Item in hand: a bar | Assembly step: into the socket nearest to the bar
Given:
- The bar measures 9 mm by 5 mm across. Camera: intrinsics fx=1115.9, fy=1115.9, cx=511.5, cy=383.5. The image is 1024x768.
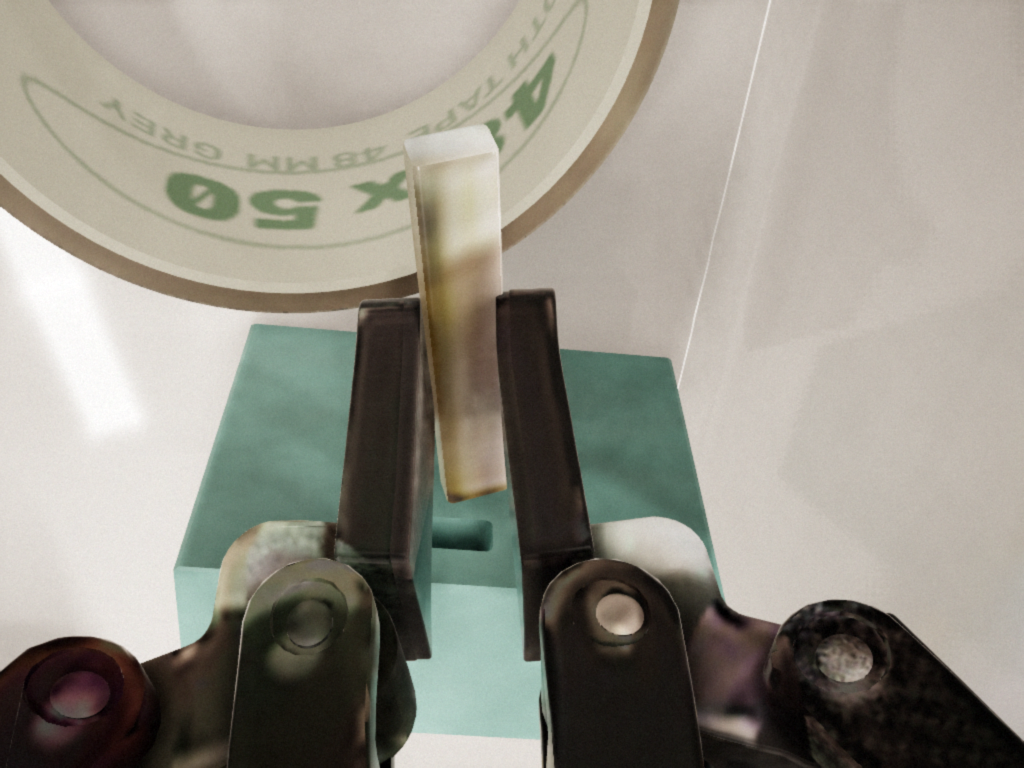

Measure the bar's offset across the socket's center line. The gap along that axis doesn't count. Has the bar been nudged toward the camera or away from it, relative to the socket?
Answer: Away from it
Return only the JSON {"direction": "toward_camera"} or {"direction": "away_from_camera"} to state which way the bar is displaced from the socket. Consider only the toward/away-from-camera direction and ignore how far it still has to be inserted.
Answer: {"direction": "away_from_camera"}
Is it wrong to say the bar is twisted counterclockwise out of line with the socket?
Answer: No
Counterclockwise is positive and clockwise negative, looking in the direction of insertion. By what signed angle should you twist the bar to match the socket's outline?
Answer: -17°
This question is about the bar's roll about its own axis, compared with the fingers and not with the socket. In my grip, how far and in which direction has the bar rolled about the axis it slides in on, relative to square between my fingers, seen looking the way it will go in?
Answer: 15° counterclockwise
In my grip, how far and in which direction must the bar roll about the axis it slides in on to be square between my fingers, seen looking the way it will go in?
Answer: 15° clockwise
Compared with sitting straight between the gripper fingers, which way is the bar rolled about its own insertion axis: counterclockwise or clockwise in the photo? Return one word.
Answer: counterclockwise
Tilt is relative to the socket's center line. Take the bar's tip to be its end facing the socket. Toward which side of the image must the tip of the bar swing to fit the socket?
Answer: Left
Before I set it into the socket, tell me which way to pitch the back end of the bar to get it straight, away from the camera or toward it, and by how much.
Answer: Away from the camera by 14°
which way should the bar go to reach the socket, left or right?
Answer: left
